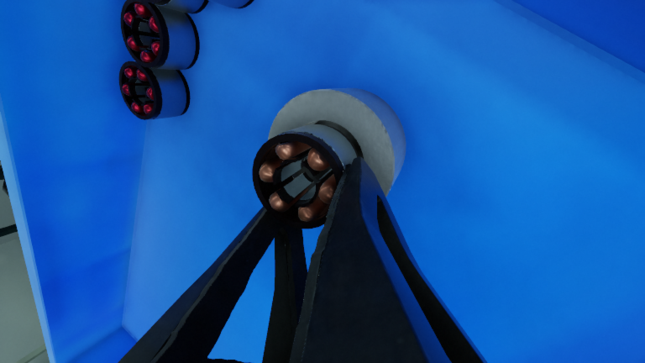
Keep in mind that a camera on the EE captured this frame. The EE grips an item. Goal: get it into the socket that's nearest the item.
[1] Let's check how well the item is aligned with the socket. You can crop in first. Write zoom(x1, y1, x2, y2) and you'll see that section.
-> zoom(280, 80, 420, 220)
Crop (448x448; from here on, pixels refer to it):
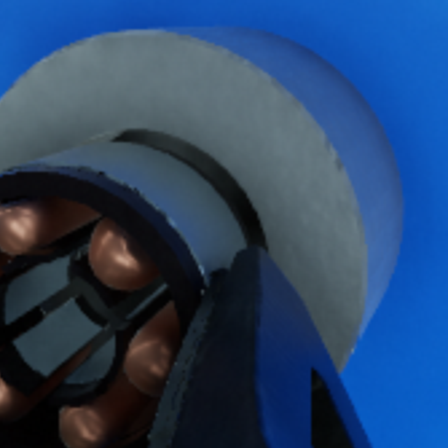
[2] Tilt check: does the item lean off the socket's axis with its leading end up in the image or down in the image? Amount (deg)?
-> 1 deg down
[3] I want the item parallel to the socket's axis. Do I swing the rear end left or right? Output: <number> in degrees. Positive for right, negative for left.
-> -4
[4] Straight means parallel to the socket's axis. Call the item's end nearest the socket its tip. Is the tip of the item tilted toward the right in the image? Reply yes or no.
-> no
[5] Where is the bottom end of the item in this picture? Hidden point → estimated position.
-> [128, 273]
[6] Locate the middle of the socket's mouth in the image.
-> [140, 265]
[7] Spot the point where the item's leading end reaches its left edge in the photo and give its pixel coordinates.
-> [13, 260]
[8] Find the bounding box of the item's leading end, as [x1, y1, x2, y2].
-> [14, 141, 256, 392]
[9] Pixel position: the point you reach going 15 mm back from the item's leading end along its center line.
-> [83, 307]
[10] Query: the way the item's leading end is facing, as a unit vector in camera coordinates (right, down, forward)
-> [0.35, -0.32, 0.88]
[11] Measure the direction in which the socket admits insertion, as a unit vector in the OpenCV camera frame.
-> [0.42, -0.33, 0.85]
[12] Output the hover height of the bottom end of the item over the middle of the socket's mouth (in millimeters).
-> 3.2
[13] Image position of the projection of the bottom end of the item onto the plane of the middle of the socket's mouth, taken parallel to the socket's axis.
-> [138, 266]
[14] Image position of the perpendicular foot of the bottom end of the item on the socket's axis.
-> [130, 271]
